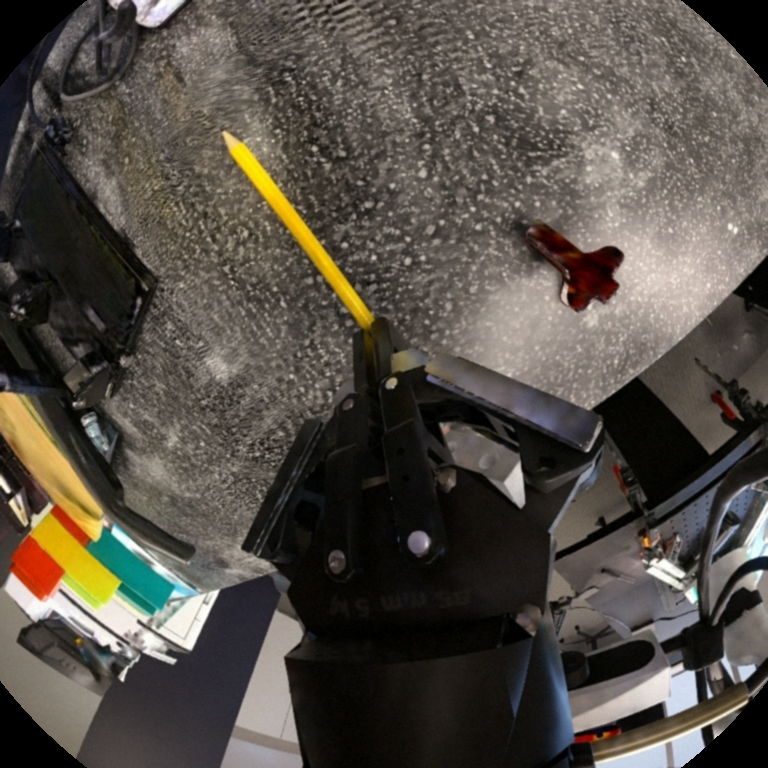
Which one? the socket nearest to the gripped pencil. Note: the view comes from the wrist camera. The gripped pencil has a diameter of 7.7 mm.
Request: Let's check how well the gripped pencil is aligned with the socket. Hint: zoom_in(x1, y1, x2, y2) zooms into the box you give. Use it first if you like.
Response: zoom_in(410, 390, 510, 490)
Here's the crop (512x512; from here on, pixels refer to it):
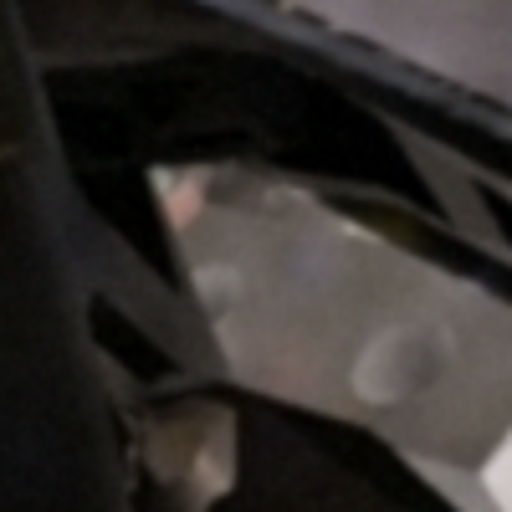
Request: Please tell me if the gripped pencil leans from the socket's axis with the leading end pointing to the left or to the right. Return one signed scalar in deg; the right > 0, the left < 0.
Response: 0.0
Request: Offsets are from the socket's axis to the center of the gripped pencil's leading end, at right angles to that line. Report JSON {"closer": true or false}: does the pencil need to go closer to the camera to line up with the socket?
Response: {"closer": false}
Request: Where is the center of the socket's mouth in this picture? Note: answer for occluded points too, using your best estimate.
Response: [197, 300]
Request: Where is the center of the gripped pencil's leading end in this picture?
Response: [178, 208]
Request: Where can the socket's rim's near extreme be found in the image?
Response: [213, 324]
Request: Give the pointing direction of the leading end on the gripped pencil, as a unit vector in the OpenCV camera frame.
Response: [0.54, 0.70, 0.47]
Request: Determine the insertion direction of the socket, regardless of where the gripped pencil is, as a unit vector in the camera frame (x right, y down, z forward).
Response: [0.57, 0.76, 0.32]
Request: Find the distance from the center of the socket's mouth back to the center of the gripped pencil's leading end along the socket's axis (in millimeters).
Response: 13.8
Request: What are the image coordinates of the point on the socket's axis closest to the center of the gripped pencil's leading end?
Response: [139, 219]
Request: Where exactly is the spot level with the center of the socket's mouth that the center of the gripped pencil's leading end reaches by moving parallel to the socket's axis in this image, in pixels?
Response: [235, 290]
